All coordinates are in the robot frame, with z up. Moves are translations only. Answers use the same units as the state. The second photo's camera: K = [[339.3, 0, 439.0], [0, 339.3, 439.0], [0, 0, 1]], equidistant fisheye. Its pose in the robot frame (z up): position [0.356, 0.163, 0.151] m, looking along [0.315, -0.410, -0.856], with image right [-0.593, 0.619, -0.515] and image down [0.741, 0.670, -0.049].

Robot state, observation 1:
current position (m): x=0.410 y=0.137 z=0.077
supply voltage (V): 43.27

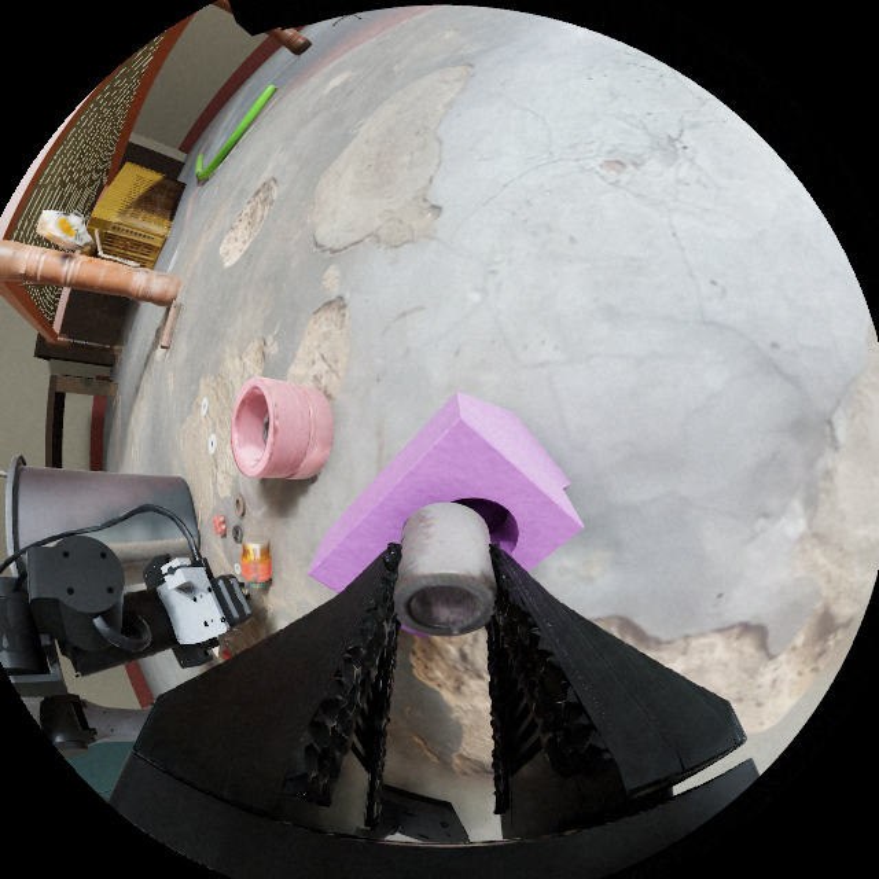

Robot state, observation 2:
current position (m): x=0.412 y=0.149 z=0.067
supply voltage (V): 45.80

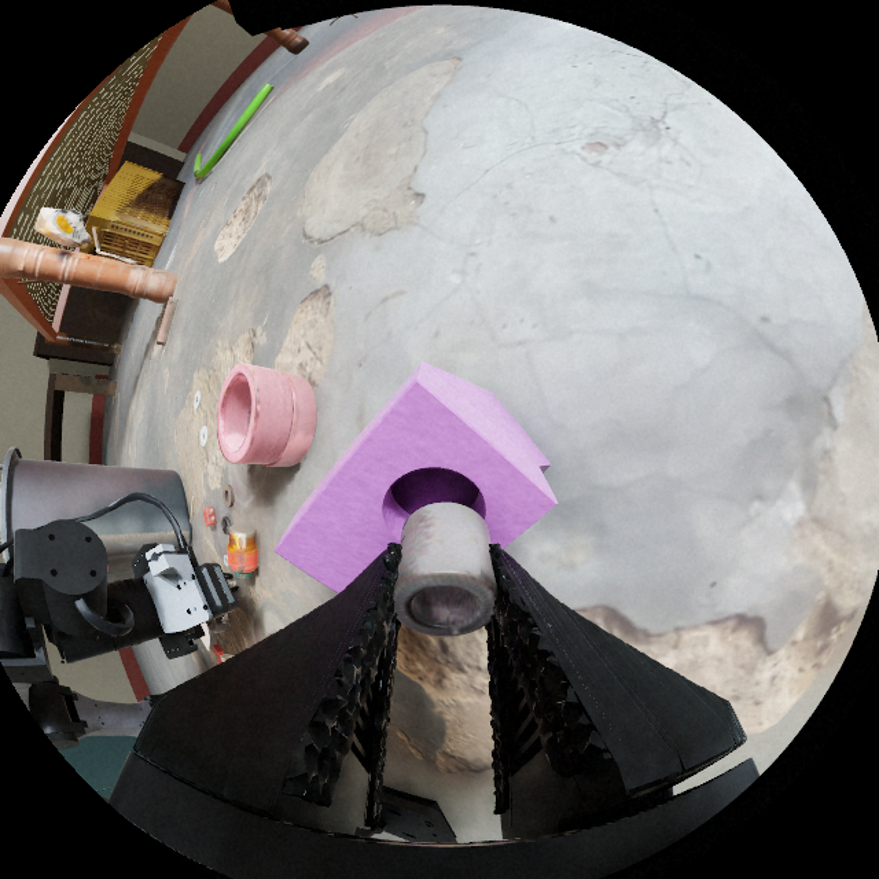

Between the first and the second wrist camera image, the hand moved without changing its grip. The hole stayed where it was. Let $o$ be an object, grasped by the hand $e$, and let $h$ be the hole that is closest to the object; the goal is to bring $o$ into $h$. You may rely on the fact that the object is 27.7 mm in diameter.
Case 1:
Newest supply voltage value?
45.80 V

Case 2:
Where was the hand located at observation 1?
x=0.410 y=0.137 z=0.077
